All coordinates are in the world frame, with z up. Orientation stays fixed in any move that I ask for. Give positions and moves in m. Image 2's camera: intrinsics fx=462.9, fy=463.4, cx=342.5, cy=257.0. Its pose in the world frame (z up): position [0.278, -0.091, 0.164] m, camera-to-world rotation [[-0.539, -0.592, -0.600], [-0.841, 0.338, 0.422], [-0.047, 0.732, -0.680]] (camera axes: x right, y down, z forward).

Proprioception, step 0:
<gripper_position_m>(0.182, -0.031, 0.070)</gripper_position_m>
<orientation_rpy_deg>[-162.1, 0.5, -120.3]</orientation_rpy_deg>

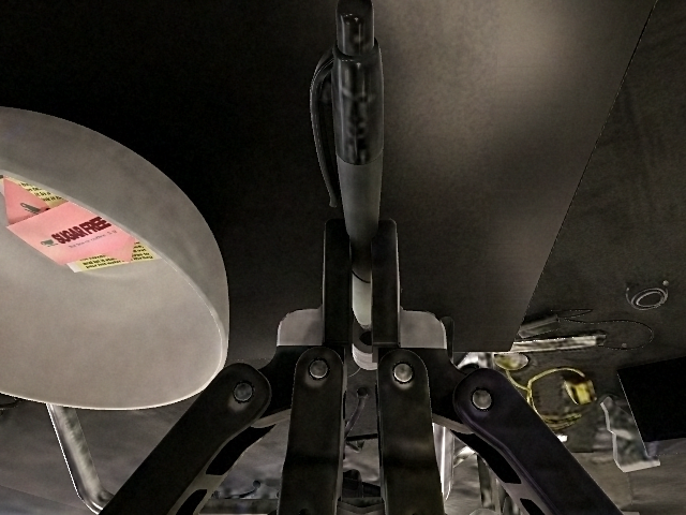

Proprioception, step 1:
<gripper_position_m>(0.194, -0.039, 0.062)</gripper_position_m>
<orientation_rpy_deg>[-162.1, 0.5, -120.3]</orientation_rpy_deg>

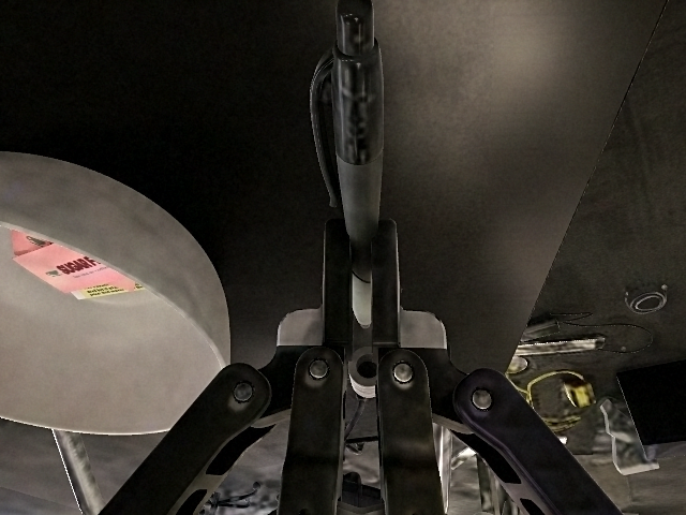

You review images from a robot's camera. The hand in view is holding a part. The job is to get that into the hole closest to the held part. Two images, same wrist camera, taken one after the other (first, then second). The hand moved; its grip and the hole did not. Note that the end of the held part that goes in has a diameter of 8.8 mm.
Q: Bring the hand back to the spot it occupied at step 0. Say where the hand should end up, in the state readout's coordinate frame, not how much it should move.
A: (0.182, -0.031, 0.070)
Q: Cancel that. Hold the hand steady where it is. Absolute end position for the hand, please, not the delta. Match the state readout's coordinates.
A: (0.194, -0.039, 0.062)
